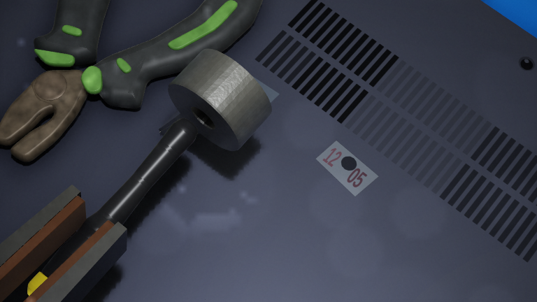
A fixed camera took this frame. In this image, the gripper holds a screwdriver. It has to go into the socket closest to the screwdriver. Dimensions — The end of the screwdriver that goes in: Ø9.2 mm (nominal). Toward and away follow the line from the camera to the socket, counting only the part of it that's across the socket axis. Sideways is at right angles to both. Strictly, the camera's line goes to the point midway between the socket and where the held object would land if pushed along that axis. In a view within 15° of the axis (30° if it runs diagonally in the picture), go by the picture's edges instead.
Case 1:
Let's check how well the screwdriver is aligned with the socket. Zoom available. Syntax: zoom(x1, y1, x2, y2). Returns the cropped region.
zoom(110, 60, 260, 210)
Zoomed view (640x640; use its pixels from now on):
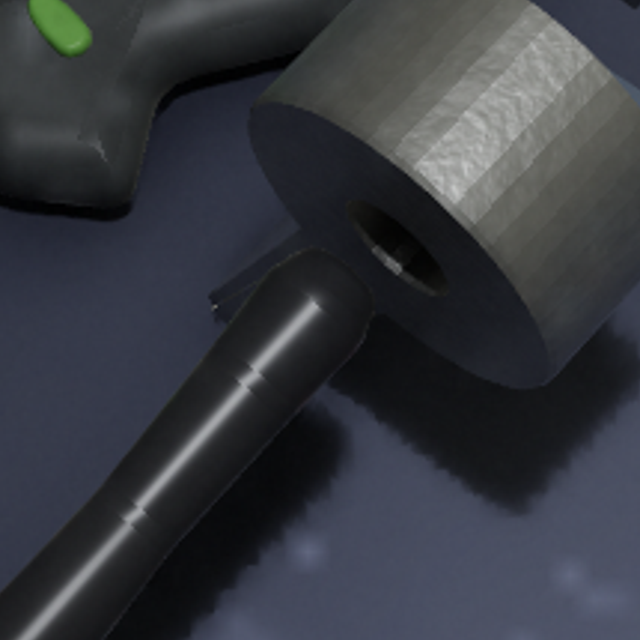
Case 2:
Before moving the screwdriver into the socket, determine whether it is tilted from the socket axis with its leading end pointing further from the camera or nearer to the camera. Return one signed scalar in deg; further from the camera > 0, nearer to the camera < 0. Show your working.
Leading end at (350, 266)
30 mm back along its center line: (104, 554)
If it were straight, that would be at (94, 538)
The difference has a component of 6.7 px further from the camera
At about 2.53 px/mm, that's 6.7 / 2.53 = 2.6 mm
Its tail end leans asin(2.6 / 30) = 5° that way, so its leading end points nearer to the camera
Answer: -5
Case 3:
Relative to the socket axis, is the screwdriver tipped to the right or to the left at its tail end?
Right
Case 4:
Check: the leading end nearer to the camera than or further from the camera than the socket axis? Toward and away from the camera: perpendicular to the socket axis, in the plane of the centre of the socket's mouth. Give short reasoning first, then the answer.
Leading end at (350, 266), socket at (397, 248)
Gap along the axis ≈ 2.5 mm
Pushed straight in, it lands at (371, 243)
Its miss has a component of 14.4 px further from the camera
Scale that way ≈ 3.75 px/mm
Offset = 14.4 / 3.75 = 3.8 mm
Answer: Further
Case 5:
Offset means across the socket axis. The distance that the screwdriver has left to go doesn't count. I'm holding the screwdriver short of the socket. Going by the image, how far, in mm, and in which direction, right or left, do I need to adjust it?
1.7 mm, right
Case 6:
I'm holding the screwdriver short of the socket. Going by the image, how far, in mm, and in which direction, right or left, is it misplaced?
1.7 mm, left
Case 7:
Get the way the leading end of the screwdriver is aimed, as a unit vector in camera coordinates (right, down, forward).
[0.62, -0.75, 0.23]
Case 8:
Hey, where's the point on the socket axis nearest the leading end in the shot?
(376, 270)
